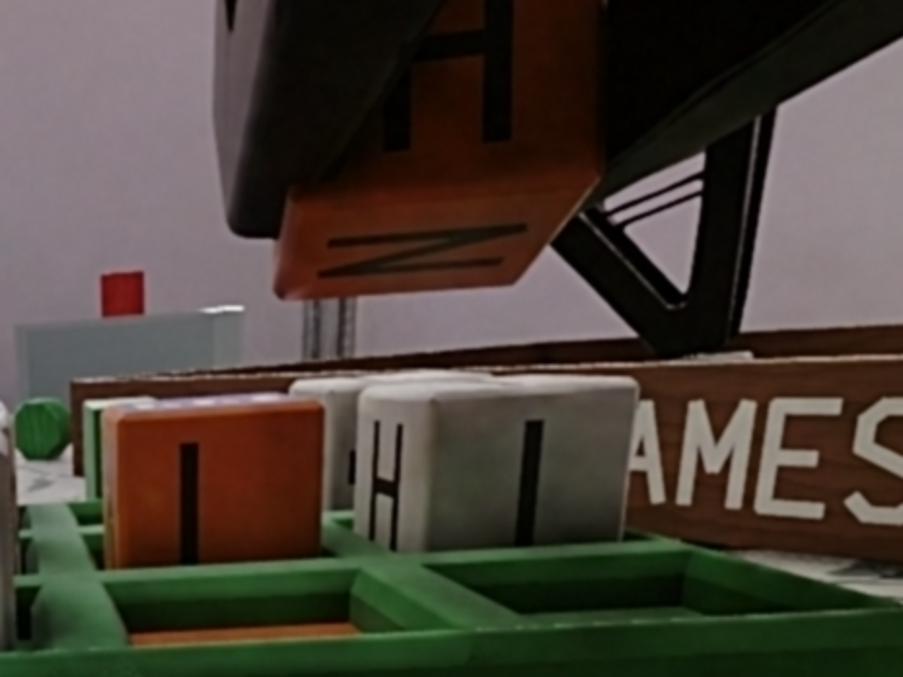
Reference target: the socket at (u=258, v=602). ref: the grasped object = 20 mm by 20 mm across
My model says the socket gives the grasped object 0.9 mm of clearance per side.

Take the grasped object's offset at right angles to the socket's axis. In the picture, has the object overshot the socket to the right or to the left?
It has overshot to the right.

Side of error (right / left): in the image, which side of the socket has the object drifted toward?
Right

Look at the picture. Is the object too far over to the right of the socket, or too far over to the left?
right

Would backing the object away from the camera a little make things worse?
Yes

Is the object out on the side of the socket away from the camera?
Yes

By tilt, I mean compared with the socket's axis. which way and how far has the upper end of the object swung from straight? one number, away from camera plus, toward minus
+17°

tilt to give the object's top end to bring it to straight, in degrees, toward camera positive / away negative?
+17°
